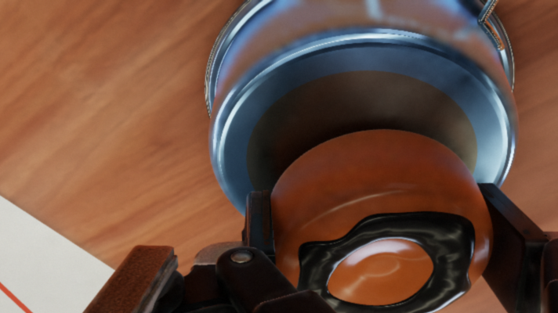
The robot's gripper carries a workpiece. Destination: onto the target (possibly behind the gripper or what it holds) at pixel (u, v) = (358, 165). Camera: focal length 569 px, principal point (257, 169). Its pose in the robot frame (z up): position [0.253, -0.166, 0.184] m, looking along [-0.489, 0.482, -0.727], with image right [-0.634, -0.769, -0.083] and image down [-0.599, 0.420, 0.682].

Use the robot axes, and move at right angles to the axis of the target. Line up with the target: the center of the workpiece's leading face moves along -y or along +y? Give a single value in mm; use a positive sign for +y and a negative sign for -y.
-3

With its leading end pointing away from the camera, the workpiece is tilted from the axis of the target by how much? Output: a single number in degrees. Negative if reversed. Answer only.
0

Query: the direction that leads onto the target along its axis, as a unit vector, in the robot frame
[0.00, 0.00, -1.00]

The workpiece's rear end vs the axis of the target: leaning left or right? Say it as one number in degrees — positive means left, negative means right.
-6

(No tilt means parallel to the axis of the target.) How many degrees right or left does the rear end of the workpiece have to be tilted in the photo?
6° left.

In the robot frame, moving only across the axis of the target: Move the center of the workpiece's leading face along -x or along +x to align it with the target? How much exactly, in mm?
+x, 9 mm

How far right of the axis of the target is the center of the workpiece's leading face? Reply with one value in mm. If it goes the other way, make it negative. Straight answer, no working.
2

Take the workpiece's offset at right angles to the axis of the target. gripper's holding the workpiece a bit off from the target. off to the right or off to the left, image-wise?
to the right

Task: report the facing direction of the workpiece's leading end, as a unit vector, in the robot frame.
[0.04, 0.09, -1.00]

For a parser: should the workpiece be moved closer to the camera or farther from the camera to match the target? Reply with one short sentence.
It should be moved closer to the camera.

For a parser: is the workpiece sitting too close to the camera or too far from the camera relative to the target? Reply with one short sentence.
It is too far from the camera.

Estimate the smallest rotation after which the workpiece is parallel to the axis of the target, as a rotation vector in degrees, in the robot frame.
[-5, 2, 0]
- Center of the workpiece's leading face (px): (367, 204)
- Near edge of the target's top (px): (348, 35)
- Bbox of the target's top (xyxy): [212, 35, 515, 257]
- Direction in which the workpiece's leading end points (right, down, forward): [-0.01, -0.67, 0.74]
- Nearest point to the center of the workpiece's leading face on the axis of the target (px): (359, 181)
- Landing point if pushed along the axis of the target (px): (366, 188)
